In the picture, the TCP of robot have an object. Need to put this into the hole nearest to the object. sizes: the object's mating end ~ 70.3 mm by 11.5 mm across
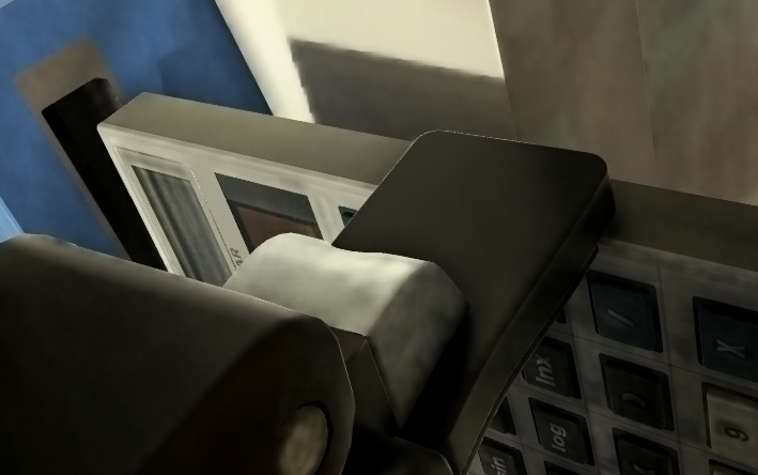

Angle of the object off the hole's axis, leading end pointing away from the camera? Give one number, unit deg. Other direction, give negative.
-15
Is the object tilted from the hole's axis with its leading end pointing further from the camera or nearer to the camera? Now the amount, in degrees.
15 degrees nearer
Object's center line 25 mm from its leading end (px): (306, 304)
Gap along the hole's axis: 9.6 mm
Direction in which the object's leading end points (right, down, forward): [-0.73, -0.16, 0.67]
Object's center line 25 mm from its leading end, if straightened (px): (279, 293)
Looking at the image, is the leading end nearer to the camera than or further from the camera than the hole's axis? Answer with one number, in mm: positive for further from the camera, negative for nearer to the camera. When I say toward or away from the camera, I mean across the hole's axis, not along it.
-0.3
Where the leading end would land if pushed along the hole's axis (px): (168, 256)
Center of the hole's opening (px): (169, 255)
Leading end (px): (195, 265)
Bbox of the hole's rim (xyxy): [40, 69, 277, 421]
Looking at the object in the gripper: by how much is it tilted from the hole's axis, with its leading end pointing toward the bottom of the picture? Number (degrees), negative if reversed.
-1
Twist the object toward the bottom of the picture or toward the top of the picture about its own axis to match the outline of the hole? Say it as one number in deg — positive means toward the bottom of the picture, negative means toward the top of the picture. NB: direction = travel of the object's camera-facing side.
-2
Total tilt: 15 degrees
